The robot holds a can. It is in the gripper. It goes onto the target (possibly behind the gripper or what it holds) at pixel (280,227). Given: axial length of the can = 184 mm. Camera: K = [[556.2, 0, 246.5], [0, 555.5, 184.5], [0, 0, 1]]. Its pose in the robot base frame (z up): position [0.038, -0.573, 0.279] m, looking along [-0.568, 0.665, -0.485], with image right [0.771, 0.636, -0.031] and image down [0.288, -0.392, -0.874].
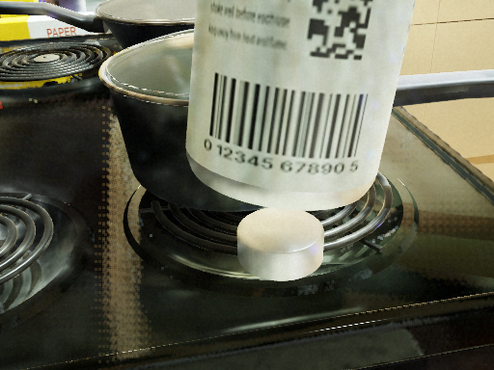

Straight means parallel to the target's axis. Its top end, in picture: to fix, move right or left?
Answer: left
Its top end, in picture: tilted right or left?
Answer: right
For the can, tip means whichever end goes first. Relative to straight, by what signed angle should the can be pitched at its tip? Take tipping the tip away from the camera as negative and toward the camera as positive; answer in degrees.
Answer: -6.1°
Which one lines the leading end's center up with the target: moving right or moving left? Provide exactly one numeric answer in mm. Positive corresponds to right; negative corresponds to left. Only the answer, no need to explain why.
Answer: 0.4
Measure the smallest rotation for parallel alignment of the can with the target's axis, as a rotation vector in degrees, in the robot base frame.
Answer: [10, -3, 0]
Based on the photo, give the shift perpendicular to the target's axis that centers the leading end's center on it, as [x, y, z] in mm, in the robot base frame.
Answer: [0.1, 0.5, 0.0]
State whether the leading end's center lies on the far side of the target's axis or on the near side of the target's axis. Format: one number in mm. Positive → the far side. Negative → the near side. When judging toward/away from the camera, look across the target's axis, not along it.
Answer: -0.4
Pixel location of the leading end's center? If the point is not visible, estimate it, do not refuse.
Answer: [278, 172]
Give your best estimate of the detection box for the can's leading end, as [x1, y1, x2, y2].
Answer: [189, 141, 368, 212]
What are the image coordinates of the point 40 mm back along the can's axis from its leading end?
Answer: [300, 26]
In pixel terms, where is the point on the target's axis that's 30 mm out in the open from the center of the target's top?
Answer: [280, 135]
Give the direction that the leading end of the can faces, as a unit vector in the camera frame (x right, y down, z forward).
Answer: [-0.11, 0.91, 0.39]
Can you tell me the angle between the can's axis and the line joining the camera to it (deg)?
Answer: 68.5°
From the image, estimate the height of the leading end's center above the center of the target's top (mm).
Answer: 19.0 mm
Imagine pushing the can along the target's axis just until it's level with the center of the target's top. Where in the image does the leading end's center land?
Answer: [278, 228]
